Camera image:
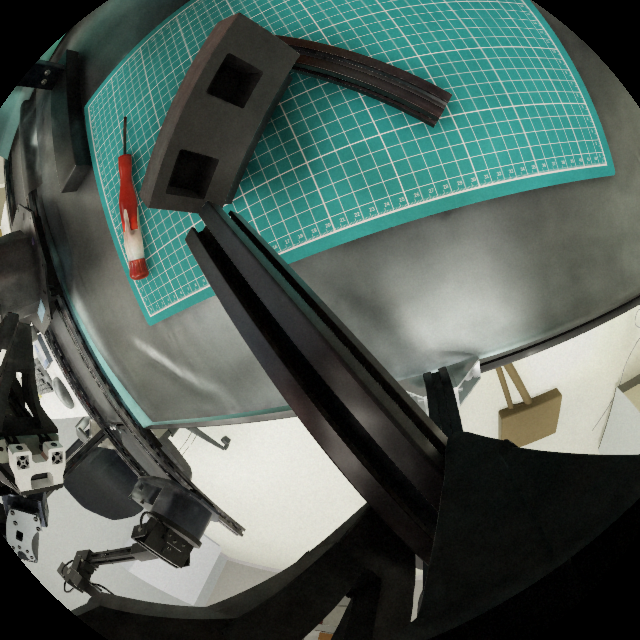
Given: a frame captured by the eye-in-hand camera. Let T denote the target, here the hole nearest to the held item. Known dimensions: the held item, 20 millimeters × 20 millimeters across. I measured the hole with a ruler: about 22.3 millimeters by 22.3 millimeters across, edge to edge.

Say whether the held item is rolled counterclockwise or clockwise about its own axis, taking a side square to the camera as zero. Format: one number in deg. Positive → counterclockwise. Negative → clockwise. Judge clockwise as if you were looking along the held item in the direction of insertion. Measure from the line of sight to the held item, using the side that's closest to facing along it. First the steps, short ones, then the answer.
Across its leading end, its midline runs from (202, 246) to (225, 207)
Square to the camera, that would run from (195, 241) to (231, 213)
So it's rolled about 27° counterclockwise
Answer: 27
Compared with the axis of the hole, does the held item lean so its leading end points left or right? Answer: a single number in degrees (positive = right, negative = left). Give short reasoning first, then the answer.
Leading end at (213, 227)
50 mm back along its center line: (269, 301)
If it were straight, that would be at (283, 289)
The difference has a component of 16.0 px left
At about 2.99 px/mm, that's 16.0 / 2.99 = 5.4 mm
Its tail end leans asin(5.4 / 50) = 6° that way, so its leading end points right
Answer: 6
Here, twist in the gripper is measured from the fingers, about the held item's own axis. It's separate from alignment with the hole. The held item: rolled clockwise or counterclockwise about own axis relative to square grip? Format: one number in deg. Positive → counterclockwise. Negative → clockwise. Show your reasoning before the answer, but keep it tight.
Across its leading end, its midline runs from (202, 246) to (225, 207)
Square in the fingers, that would run from (202, 246) to (225, 208)
So it's rolled about 1° counterclockwise
Answer: 1
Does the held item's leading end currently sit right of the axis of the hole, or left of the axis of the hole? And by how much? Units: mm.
5.6 mm left
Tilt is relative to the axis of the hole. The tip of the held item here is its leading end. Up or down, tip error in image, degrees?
Up 2°
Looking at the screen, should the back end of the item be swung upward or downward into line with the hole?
upward
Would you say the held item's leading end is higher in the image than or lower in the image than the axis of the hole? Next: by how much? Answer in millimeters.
16.3 mm lower
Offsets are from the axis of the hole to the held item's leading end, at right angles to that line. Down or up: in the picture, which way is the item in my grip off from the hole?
down
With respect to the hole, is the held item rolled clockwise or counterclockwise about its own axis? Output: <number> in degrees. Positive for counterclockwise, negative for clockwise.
-10
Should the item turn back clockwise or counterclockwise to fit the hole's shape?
counterclockwise
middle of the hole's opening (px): (192, 175)
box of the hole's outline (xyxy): [165, 148, 219, 199]
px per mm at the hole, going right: 2.0
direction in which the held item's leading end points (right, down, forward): [-0.60, -0.68, 0.41]
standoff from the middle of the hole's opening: 26.8 mm
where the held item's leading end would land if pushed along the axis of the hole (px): (191, 207)
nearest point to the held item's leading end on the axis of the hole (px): (215, 189)
